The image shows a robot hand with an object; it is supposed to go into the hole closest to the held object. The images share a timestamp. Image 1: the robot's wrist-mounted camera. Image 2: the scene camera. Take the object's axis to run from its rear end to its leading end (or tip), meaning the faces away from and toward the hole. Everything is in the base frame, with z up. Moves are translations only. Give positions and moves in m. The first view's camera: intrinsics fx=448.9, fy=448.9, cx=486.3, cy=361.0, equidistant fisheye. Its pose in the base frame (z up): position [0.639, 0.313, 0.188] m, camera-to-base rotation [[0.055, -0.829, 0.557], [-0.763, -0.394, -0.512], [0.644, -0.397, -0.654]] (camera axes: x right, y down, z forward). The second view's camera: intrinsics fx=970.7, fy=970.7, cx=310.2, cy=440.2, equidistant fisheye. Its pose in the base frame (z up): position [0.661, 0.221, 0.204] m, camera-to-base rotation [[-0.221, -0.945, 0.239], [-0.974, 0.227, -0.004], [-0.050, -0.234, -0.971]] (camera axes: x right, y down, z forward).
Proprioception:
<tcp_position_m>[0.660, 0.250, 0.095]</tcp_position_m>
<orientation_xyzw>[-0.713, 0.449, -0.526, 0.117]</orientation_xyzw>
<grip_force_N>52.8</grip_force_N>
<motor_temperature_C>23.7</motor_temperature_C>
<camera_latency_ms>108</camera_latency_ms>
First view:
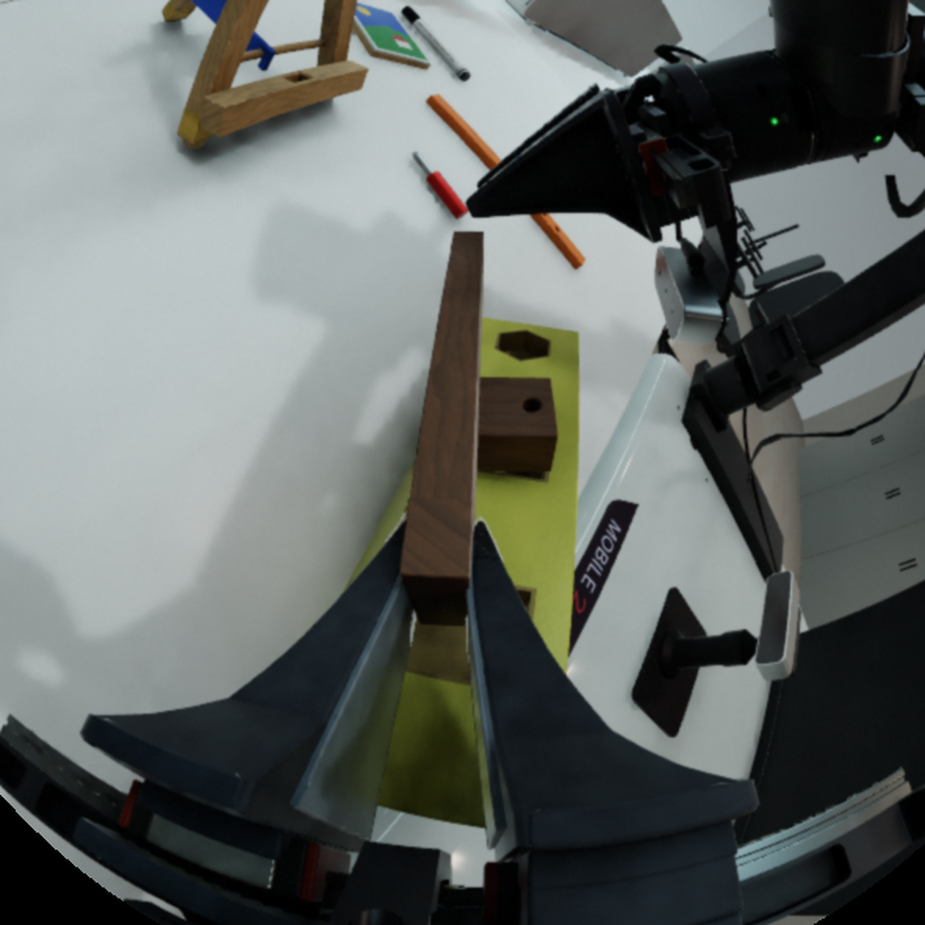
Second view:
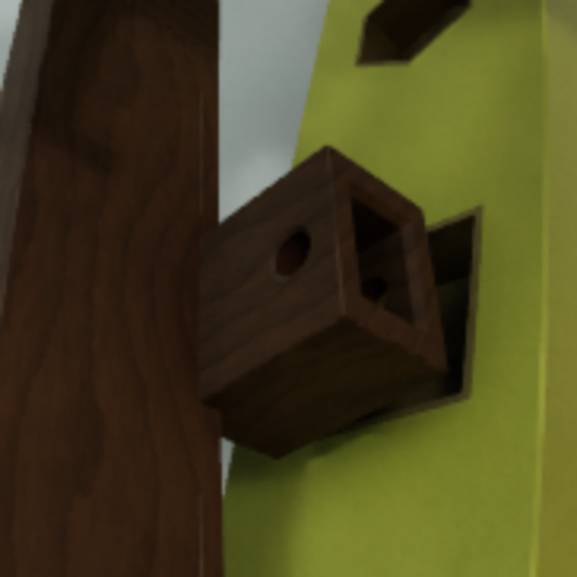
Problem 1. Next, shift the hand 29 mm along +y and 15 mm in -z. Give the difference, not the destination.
[0.000, 0.029, -0.015]

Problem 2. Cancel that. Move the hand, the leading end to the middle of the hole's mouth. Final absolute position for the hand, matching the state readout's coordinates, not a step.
[0.662, 0.246, 0.089]
